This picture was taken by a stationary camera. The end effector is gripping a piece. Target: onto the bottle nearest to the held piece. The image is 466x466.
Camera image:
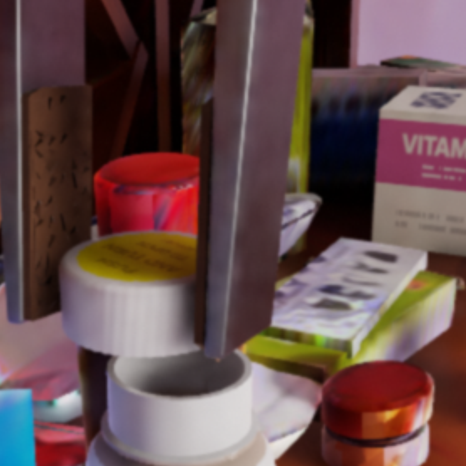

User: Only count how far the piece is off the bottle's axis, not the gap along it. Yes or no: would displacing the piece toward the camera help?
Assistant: Yes
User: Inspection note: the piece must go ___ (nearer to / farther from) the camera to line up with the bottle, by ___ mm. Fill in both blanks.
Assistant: Nearer to, 6.1 mm
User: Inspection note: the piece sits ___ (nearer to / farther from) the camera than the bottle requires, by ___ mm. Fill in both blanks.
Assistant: Farther from, 6.1 mm
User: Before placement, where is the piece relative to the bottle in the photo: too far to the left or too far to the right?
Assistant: It's too far to the left.
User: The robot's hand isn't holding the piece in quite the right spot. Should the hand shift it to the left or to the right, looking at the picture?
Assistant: It should shift it to the right.
